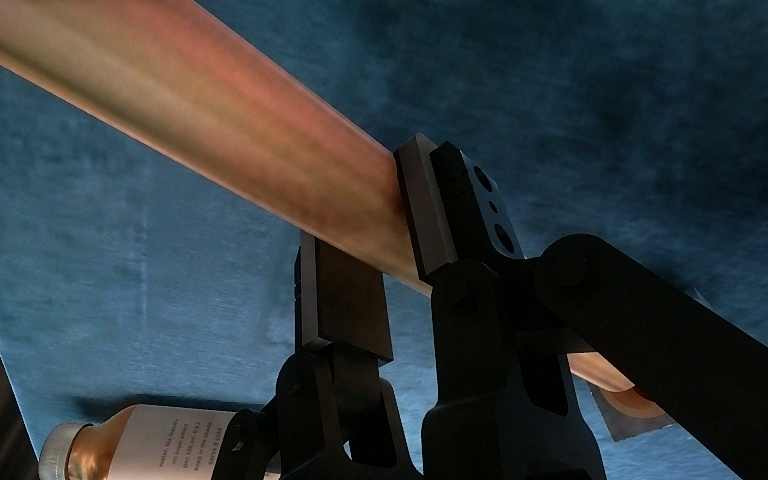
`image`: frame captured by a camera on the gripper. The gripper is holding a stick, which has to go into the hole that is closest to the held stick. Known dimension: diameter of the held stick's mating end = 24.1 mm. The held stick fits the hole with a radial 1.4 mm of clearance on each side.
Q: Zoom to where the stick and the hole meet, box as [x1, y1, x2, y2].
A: [550, 280, 740, 470]
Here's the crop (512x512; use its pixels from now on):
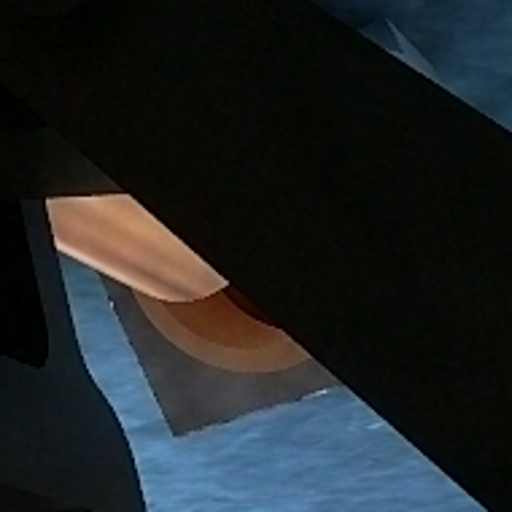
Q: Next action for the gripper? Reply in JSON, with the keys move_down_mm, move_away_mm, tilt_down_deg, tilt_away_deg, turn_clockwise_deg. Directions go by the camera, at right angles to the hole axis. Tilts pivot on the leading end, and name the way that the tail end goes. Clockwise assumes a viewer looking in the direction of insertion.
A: {"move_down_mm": 6.0, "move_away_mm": -5.4, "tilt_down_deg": 16, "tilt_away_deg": 1, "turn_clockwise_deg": 0}
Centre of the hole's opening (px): (232, 259)
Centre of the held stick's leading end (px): (176, 226)
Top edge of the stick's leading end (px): (163, 155)
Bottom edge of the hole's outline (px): (258, 349)
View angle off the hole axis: 17°
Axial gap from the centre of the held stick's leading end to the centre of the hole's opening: 5.0 mm
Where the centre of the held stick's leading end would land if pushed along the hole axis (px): (187, 225)
